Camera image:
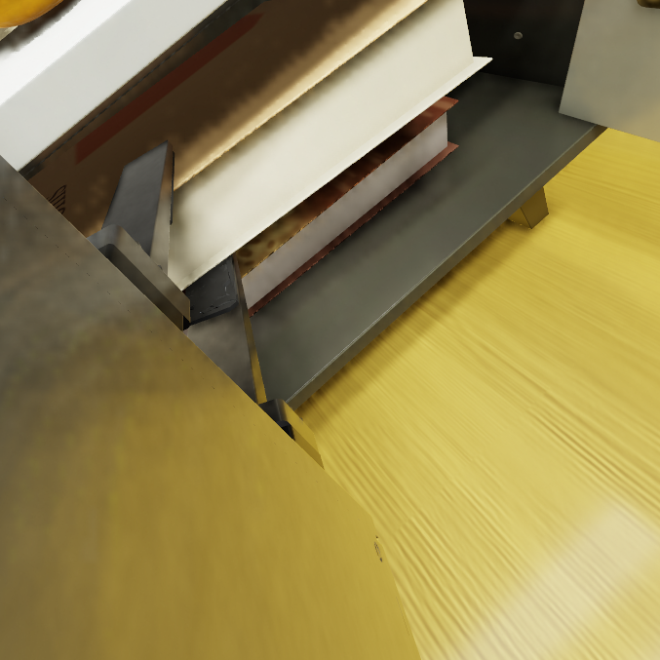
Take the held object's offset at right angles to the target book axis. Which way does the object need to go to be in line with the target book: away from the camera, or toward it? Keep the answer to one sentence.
It needs to go away from the camera.
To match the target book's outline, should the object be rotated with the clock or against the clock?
against
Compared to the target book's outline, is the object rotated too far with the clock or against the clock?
with
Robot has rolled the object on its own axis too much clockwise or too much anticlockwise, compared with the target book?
clockwise
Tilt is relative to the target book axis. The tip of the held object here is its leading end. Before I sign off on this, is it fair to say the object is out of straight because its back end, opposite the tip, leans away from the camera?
Yes
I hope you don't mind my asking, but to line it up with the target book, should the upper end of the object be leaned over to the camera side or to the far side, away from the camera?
Camera side
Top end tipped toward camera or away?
away
